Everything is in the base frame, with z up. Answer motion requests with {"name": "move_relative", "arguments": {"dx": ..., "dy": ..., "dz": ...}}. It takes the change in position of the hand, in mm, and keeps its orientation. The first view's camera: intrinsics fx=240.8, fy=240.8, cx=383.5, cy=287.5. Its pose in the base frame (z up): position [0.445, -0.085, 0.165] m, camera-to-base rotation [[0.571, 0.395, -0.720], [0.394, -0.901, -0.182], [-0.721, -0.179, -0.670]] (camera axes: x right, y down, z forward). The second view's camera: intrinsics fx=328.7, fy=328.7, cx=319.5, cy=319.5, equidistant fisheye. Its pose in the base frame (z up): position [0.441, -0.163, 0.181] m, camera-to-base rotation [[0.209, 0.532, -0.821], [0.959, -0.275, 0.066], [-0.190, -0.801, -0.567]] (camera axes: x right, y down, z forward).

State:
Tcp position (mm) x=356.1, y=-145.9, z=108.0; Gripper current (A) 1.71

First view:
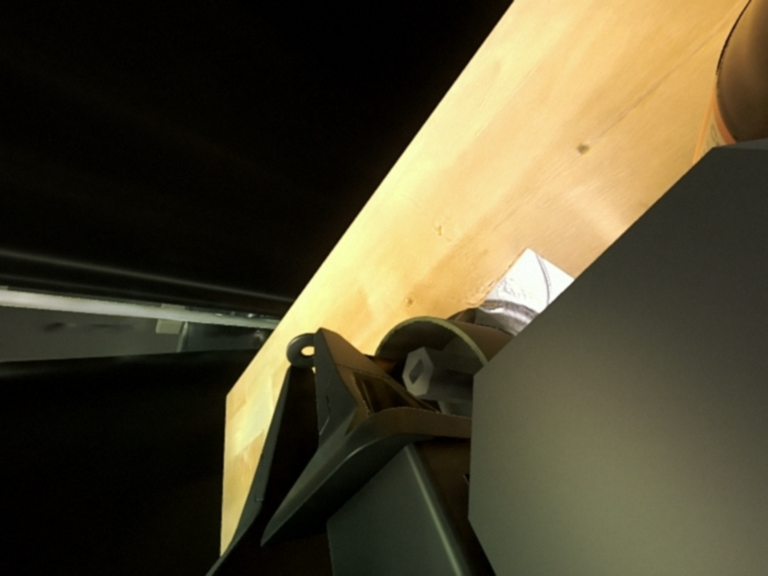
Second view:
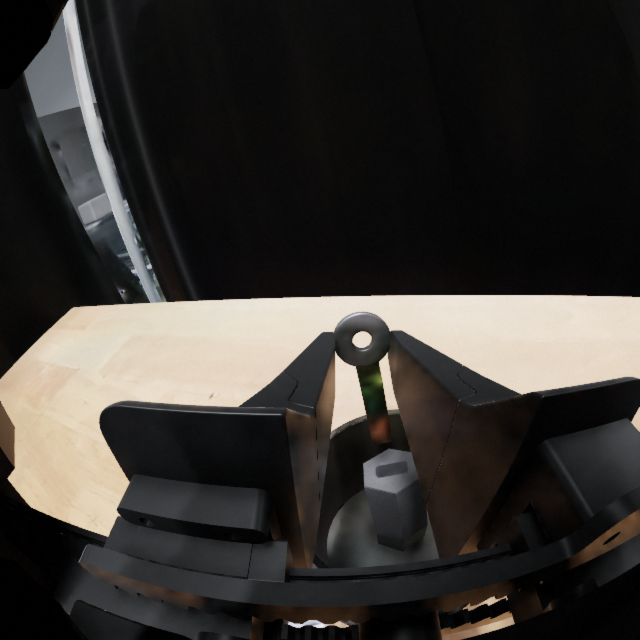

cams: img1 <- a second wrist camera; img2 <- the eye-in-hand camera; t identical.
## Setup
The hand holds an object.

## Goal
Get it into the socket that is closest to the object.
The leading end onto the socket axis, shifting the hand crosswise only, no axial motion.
{"name": "move_relative", "arguments": {"dx": 2.7, "dy": 1.2, "dz": 0.9}}
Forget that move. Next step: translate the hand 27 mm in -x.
{"name": "move_relative", "arguments": {"dx": -27.0, "dy": 0.0, "dz": 0.0}}
